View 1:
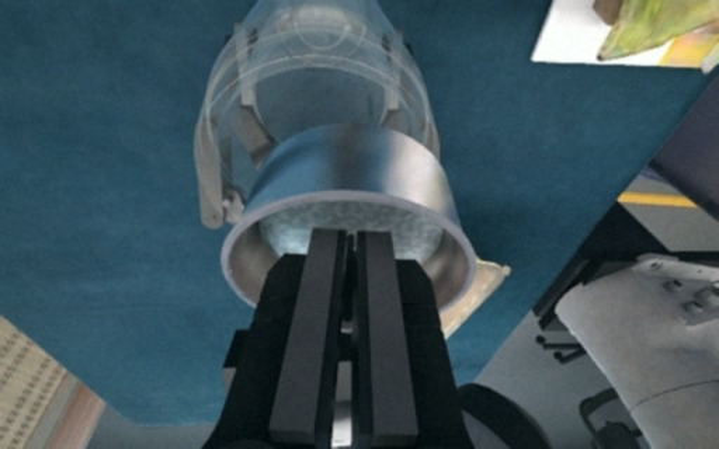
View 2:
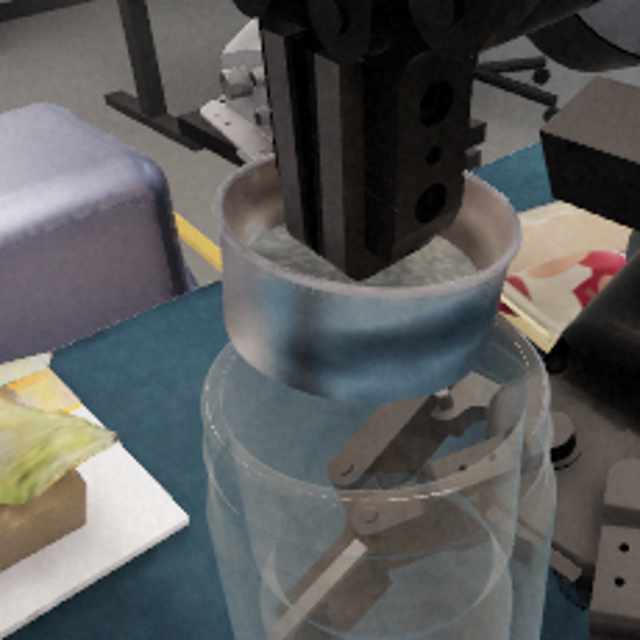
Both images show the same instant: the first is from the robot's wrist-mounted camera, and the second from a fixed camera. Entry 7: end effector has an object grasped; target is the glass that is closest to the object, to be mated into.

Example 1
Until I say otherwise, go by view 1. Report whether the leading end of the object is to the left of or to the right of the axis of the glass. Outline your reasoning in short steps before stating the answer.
Leading end at (352, 206), glass at (322, 178)
Gap along the axis ≈ 7.8 mm
Pushed straight in, it lands at (350, 187)
Its miss has a component of 27.4 px to the right
Scale that way ≈ 3.82 px/mm
Offset = 27.4 / 3.82 = 7.2 mm
Answer: Right

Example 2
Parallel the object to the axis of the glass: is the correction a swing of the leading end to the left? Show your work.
Leading end at (352, 206)
30 mm back along its center line: (347, 320)
If it were straight, that would be at (363, 312)
The difference has a component of 16.0 px to the left
At about 5.37 px/mm, that's 16.0 / 5.37 = 3.0 mm
Its tail end leans asin(3.0 / 30) = 6° that way, so its leading end points to the right
Answer: Yes

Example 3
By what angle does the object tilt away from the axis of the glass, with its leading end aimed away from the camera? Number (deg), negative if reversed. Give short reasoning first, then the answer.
If it were straight, the object would be seen about 40° from end-on
It's seen about 46° from end-on
Its tail end leans 46 - 40 = 6° further from the camera, so its leading end points nearer to the camera
Answer: -6

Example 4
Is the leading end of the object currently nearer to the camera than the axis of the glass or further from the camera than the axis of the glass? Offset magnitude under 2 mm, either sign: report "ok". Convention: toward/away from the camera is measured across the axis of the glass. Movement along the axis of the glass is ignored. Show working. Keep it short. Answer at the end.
View 1: leading end at (352, 206), glass at (322, 178)
View 2: leading end at (357, 316), glass at (373, 376)
Let g be the gap along the axis, d the offset away from view 1's camera, and s the offset to the right in view 1
s ≈ 7.2 mm
In view 1 it looks 6.9 mm out along the axis: 0.57 g + 0.82 d - 0.06 s = 6.9
In view 2 it looks -2.3 mm across the axis (right is positive): 0.73 d - 0.68 s = -2.3
Solving: g = 7.7 mm, d = 3.6 mm
Answer: Further
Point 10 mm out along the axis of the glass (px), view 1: (322, 203)
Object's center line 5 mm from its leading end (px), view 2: (360, 293)
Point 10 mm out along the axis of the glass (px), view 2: (371, 331)
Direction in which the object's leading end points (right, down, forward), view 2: [-0.09, 0.81, 0.58]
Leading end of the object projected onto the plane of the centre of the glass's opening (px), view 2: (359, 351)

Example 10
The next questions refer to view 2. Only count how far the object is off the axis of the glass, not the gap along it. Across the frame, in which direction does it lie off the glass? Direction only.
left

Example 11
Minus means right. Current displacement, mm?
2.3 mm
